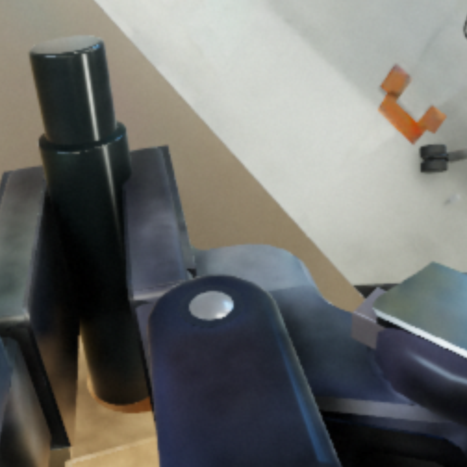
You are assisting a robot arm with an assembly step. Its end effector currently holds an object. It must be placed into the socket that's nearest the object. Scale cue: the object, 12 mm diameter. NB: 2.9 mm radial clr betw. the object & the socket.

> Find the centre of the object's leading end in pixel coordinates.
(126, 380)

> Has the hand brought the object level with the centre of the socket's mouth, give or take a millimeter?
yes

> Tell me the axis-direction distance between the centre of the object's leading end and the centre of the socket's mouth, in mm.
1

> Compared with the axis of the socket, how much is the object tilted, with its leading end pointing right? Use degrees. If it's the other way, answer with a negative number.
2

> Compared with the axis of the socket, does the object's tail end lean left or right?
left

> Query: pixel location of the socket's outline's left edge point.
(86, 382)

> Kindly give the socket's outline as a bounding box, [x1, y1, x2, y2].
[87, 340, 190, 413]

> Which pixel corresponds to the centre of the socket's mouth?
(138, 374)

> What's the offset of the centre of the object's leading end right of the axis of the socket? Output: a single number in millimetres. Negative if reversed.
-2

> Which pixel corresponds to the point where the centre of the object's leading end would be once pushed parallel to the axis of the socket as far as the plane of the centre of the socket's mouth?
(127, 383)

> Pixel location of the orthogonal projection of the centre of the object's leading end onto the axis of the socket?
(138, 370)

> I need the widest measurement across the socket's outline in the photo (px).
104

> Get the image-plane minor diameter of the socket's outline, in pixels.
71

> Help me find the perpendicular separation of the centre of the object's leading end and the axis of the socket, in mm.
3
